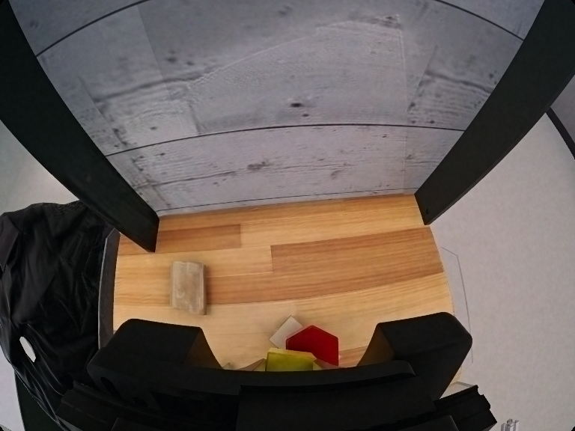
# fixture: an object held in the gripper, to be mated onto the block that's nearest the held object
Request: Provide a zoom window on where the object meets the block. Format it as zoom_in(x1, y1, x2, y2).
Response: zoom_in(220, 281, 370, 431)
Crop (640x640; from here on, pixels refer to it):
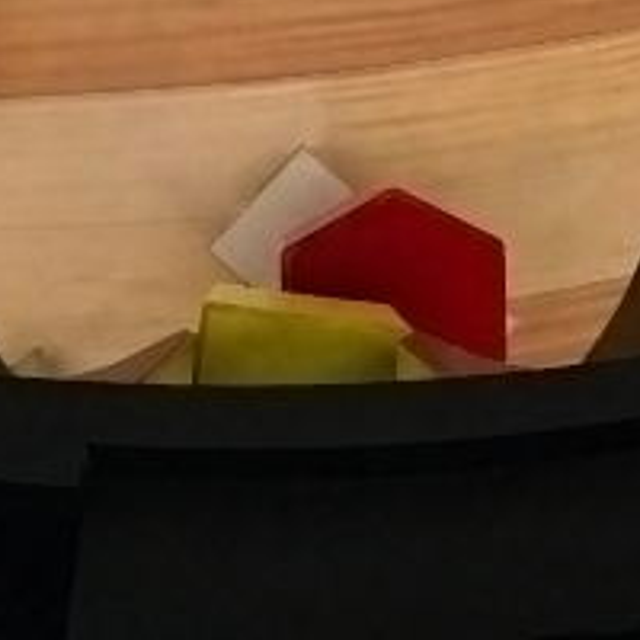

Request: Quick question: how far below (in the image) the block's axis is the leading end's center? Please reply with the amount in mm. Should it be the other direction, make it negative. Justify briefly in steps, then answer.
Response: Leading end at [292, 379], block at [396, 309]
Gap along the axis ≈ 3.6 mm
Pushed straight on, it lands at [291, 375]
Its miss has a component of 63.7 px toward the bottom of the picture
Scale that way ≈ 5.71 px/mm
Offset = 63.7 / 5.71 = 11.2 mm
Final answer: 11.2
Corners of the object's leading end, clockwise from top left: [216, 281], [393, 304], [367, 472], [190, 449]
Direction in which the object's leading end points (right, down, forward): [0.00, 0.43, 0.90]
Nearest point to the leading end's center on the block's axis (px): [398, 312]
